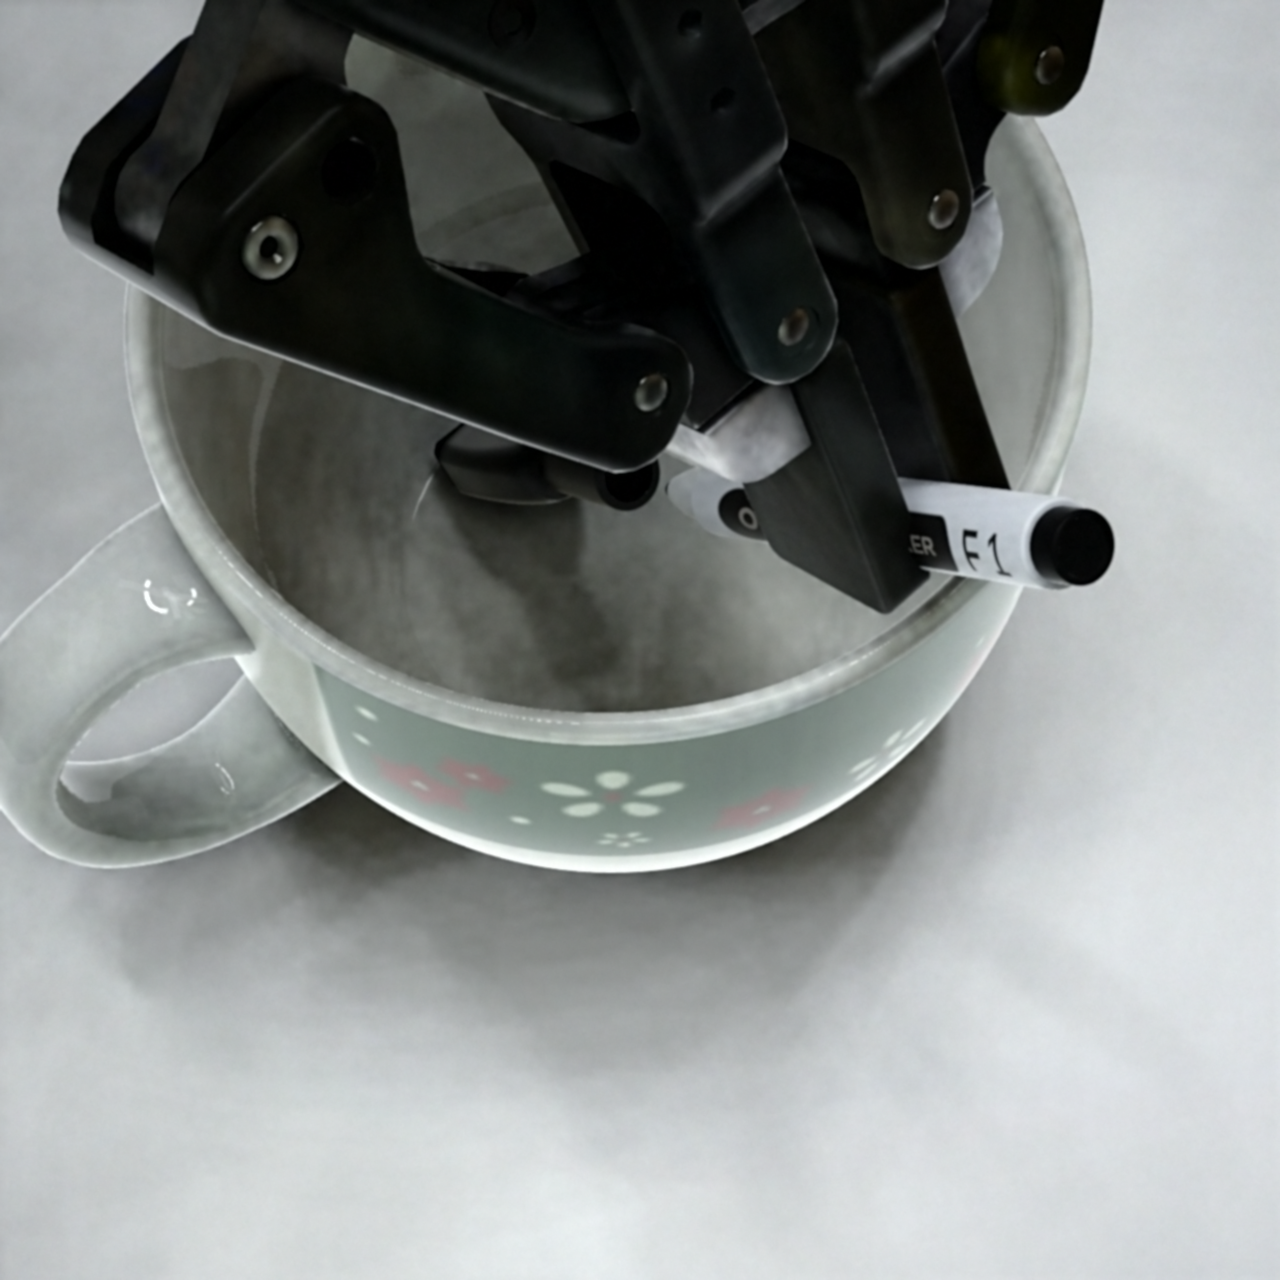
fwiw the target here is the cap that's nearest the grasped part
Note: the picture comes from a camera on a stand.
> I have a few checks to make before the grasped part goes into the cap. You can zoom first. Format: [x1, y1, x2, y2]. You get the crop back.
[500, 360, 780, 640]
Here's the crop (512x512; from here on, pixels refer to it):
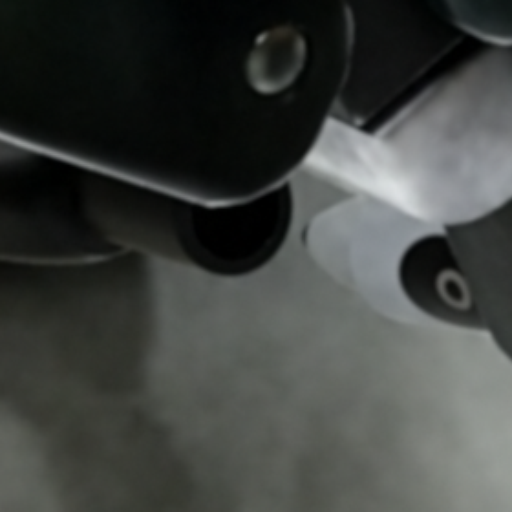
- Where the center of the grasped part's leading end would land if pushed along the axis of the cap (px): (207, 206)
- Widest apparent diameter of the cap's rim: 98 px
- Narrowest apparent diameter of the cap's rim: 85 px
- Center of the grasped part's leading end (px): (303, 234)
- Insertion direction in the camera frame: [-0.47, -0.19, 0.86]
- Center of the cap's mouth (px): (235, 211)
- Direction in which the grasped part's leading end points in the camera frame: [-0.47, -0.12, 0.88]

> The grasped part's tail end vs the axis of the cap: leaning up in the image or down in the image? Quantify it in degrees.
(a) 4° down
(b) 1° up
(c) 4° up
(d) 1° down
c

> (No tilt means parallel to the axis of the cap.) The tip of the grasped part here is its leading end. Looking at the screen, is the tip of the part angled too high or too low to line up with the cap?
Too low
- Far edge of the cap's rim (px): (277, 223)

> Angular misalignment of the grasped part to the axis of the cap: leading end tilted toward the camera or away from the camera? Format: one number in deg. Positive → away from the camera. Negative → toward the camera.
1

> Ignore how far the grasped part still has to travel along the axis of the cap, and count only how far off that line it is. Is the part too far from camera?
No

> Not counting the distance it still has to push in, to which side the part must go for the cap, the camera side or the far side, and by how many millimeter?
To the far side, 2.4 mm.
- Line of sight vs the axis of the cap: 29°
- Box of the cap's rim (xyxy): [192, 162, 279, 260]
